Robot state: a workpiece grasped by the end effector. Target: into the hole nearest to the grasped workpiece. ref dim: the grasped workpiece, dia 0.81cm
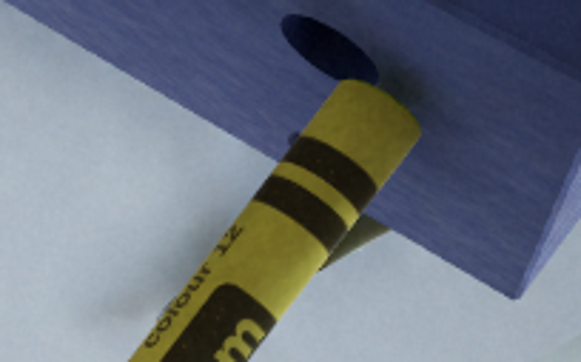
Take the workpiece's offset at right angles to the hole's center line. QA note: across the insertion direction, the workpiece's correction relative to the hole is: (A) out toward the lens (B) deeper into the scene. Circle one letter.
B
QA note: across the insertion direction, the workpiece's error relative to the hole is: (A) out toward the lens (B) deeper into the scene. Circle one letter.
A
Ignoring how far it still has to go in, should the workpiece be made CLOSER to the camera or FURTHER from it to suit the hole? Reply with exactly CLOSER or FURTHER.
FURTHER
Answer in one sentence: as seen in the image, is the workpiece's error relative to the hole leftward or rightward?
Its error is rightward.
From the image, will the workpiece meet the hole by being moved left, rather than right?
Yes
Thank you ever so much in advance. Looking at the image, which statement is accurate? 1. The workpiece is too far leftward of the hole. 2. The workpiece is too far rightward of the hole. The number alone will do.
2
